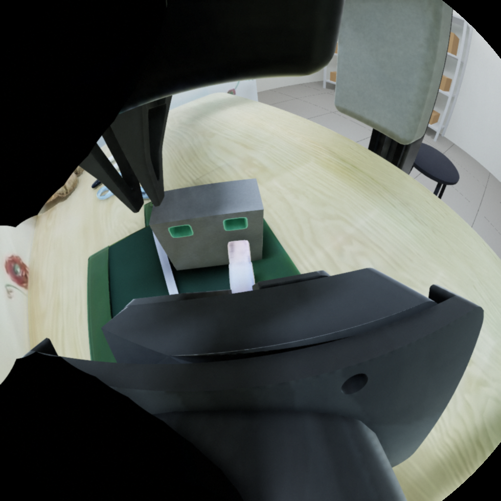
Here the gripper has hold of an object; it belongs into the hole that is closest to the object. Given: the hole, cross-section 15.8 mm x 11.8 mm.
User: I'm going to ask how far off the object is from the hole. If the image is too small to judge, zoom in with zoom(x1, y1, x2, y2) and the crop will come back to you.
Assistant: zoom(180, 200, 290, 310)
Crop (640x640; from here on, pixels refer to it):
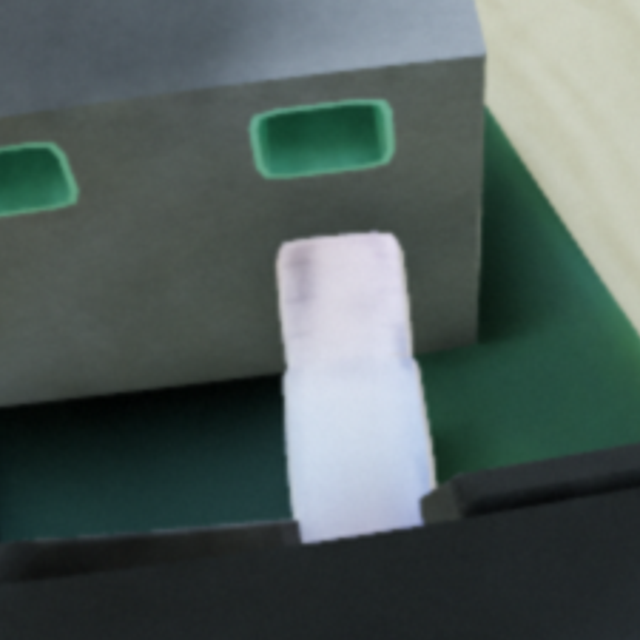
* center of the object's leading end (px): (338, 251)
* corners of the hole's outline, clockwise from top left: (254, 116), (383, 100), (387, 162), (265, 177)
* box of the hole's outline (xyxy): [254, 100, 387, 177]
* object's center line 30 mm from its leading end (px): (360, 463)
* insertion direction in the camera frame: [-0.13, -0.83, 0.55]
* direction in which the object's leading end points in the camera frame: [-0.11, -0.77, 0.63]
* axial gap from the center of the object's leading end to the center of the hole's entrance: 14.2 mm
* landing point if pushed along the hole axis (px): (327, 161)
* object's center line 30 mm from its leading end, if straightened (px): (366, 475)

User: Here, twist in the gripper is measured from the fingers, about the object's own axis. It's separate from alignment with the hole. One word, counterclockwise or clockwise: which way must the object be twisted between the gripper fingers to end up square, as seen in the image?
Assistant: counterclockwise

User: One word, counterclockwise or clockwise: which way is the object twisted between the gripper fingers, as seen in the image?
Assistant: clockwise

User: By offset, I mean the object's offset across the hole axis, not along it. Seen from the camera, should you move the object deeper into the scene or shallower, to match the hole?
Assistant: Shallower

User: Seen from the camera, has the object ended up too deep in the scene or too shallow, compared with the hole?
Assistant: Too deep

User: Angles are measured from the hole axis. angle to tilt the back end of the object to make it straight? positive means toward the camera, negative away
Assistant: -6°

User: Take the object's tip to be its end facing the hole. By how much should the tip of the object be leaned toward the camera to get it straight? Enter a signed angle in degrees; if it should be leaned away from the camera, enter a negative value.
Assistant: 6°

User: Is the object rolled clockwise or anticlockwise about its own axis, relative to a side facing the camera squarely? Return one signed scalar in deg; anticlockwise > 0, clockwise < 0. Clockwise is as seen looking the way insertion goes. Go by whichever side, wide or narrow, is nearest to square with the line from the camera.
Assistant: -1

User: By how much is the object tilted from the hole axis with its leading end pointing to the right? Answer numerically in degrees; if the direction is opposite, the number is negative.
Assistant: 1

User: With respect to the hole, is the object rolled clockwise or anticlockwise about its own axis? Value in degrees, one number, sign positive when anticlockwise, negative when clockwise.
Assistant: -1
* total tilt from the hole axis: 6°
